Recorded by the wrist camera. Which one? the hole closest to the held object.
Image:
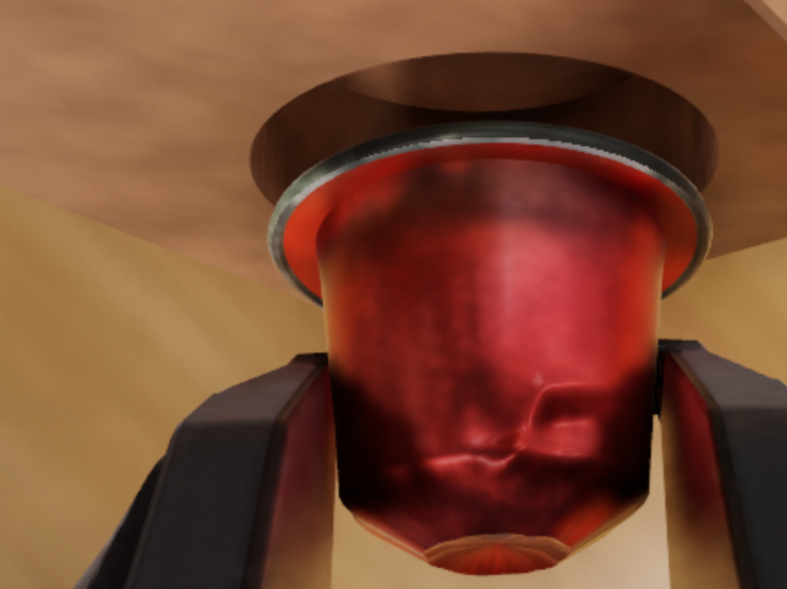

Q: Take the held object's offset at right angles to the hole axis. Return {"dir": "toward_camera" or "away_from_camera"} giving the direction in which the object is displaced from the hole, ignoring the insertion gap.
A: {"dir": "away_from_camera"}
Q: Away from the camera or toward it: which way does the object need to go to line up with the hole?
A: toward
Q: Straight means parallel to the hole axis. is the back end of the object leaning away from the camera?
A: no
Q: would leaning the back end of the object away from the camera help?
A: yes
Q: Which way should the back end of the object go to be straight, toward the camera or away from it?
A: Away from the camera, by 6°.
